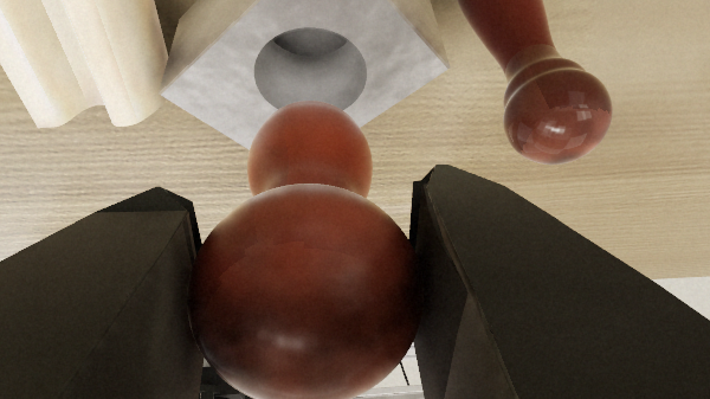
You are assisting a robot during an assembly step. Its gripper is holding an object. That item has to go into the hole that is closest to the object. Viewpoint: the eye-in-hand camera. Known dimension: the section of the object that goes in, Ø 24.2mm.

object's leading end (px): (311, 153)
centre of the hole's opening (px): (311, 76)
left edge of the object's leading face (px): (254, 154)
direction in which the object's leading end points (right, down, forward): [-0.08, -0.43, 0.90]
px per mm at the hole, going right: 4.2
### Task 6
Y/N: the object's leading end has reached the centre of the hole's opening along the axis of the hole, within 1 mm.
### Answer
no
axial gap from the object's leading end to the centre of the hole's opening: 25 mm
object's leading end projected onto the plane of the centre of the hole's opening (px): (309, 76)
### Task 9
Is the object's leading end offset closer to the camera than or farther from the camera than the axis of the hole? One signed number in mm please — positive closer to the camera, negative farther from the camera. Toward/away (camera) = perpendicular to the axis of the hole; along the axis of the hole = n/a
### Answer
0
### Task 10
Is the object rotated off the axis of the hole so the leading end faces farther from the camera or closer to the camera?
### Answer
farther
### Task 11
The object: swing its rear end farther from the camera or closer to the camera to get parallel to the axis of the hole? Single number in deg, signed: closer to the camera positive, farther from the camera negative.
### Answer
-26
